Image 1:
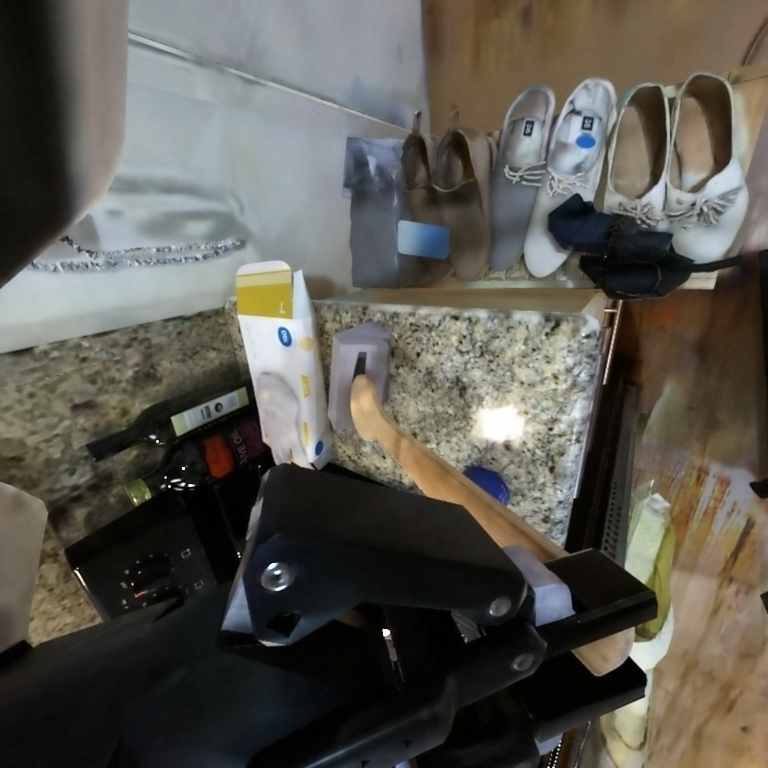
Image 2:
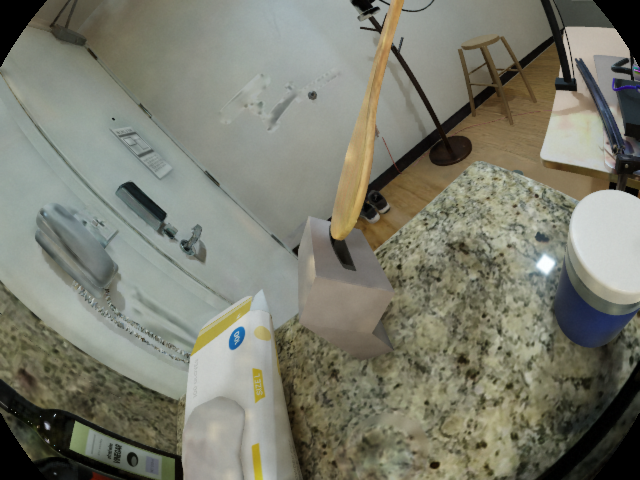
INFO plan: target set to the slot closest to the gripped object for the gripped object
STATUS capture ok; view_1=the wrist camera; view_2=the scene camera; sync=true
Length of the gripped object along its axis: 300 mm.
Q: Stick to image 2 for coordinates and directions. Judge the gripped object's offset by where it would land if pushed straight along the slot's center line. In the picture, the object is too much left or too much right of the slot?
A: Too much left
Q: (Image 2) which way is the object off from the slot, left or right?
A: left
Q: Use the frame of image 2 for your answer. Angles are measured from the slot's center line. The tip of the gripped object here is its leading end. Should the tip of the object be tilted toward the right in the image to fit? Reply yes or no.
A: no
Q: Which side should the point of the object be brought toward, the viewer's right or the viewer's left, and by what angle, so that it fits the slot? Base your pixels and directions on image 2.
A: The viewer's left, 4°
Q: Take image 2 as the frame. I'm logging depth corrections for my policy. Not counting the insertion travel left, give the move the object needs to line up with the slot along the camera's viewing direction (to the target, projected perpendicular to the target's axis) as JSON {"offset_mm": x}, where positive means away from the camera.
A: {"offset_mm": 11.9}
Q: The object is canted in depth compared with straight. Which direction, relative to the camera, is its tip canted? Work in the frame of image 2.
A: Toward the camera
